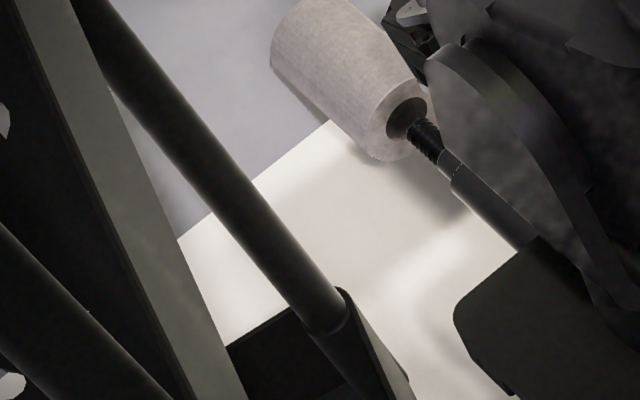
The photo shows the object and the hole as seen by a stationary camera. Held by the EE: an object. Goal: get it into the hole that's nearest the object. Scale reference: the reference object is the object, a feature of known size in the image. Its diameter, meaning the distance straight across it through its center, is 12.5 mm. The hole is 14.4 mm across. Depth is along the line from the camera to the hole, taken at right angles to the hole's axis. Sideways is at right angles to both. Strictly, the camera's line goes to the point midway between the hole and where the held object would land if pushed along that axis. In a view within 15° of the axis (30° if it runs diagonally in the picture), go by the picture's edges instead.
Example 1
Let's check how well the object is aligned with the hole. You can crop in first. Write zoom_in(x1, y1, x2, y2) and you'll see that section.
zoom_in(350, 60, 520, 230)
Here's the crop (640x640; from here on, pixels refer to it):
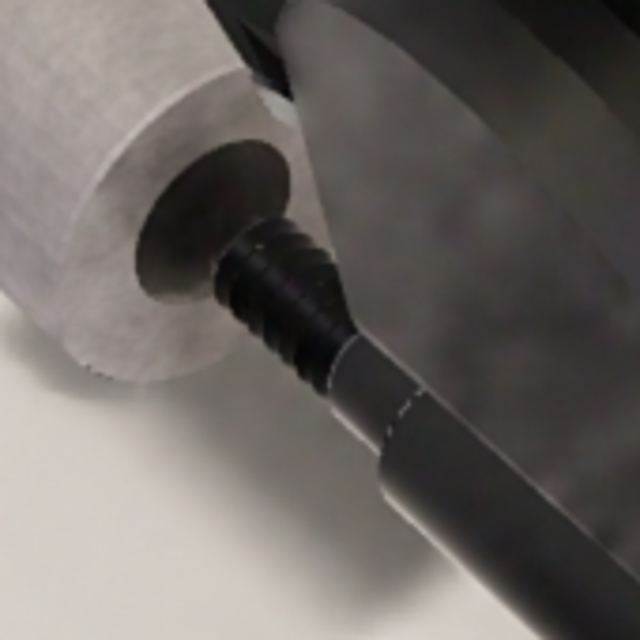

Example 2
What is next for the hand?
It's lined up and straight, so guide it straight in.
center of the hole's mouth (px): (213, 222)
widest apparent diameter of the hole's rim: 195 px
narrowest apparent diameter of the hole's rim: 116 px
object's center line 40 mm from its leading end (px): (570, 549)
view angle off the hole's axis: 53.4°
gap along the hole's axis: 3 mm
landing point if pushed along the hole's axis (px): (216, 226)
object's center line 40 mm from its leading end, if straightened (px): (577, 546)
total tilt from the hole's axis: 0.8°
